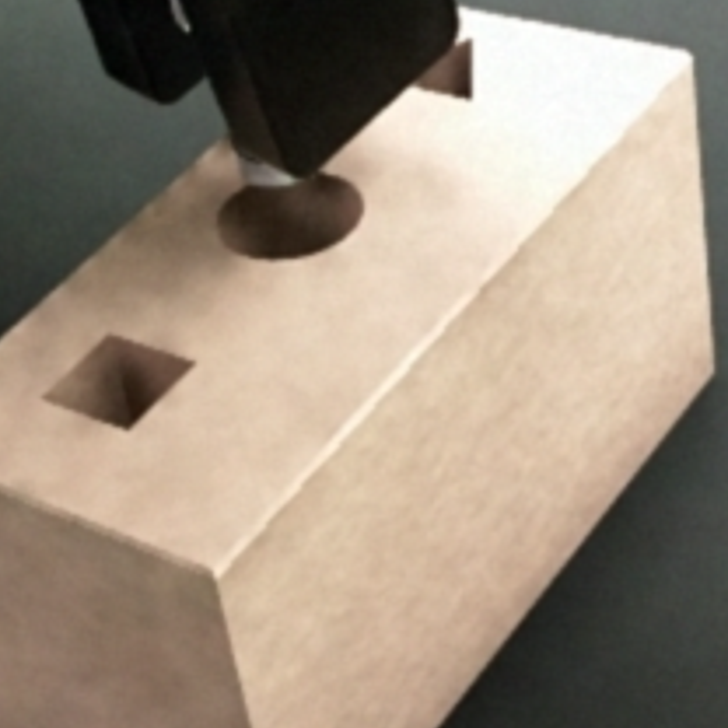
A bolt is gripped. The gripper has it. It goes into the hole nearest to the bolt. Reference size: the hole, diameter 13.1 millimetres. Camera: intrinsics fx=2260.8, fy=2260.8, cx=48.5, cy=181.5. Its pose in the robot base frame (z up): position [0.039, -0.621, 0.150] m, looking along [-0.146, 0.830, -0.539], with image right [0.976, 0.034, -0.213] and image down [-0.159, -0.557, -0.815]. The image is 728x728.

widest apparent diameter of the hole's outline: 152 px
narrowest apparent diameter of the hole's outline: 86 px
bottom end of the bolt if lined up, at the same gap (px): (286, 199)
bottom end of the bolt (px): (280, 159)
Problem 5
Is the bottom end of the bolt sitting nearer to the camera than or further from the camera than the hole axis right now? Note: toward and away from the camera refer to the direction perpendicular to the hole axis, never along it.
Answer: further
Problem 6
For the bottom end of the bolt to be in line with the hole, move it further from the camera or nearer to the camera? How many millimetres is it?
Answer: nearer, 6 mm
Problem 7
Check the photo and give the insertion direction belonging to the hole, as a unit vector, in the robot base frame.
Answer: [0.00, 0.00, -1.00]
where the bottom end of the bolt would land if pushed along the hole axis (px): (283, 174)
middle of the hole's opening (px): (289, 215)
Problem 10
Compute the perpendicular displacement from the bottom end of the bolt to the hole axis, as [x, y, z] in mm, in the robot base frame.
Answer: [0.2, -6.4, 0.0]
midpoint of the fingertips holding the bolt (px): (287, 54)
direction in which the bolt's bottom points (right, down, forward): [0.22, 0.78, 0.58]
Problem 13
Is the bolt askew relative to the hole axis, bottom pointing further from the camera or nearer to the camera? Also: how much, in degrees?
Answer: further, 3°
